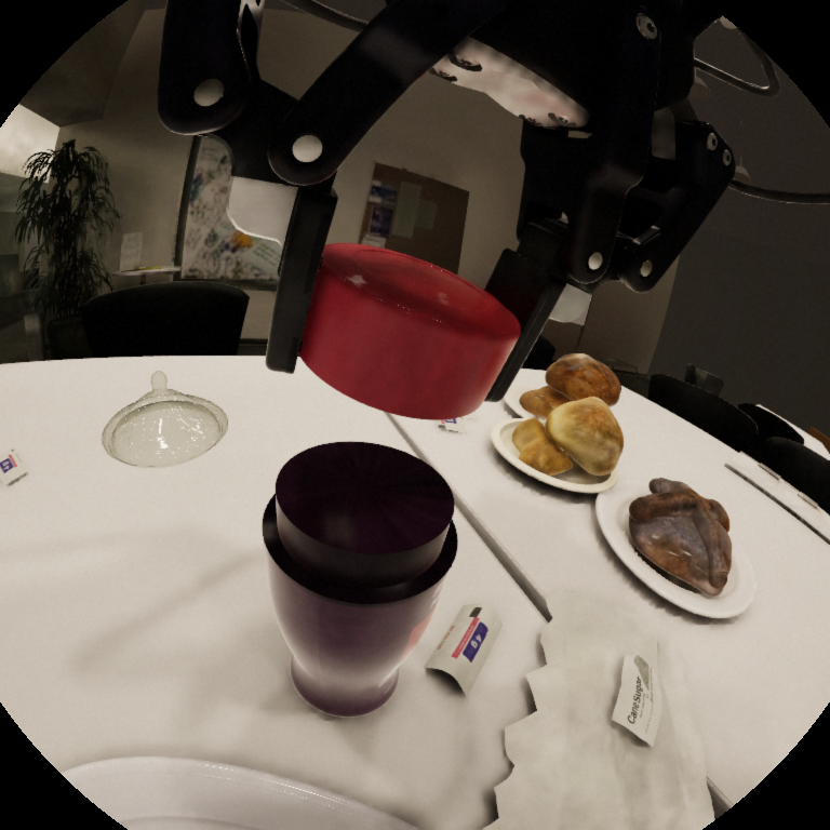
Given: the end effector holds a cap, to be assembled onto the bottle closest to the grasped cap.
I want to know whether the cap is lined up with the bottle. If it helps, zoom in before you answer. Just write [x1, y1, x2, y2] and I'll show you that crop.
[210, 150, 690, 630]
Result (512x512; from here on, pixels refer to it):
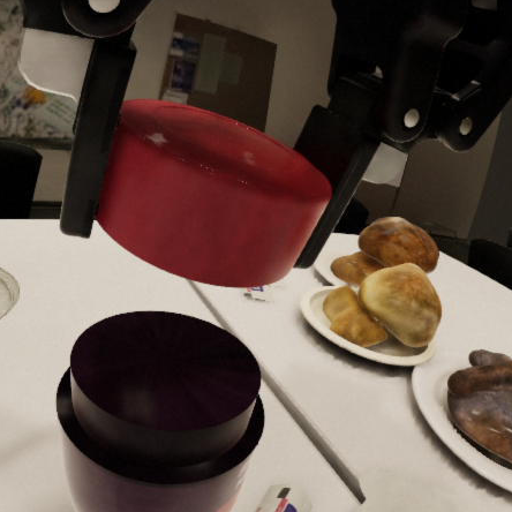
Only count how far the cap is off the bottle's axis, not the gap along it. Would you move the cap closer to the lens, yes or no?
Yes
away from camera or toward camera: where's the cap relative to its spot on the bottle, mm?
away from camera, 17.6 mm
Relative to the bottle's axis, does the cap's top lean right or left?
right
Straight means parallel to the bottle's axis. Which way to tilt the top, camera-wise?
Away from the camera.
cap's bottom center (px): [195, 216]
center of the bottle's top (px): [167, 359]
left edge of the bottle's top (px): [73, 342]
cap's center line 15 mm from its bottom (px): [218, 158]
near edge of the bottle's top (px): [156, 430]
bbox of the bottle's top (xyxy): [68, 310, 261, 431]
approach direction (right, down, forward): [-0.18, 0.90, 0.40]
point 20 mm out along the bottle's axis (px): [179, 276]
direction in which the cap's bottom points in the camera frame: [-0.35, 0.75, 0.56]
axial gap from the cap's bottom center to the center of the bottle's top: 27.6 mm
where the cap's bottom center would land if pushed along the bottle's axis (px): [178, 319]
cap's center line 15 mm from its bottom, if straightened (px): [207, 152]
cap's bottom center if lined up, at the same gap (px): [185, 239]
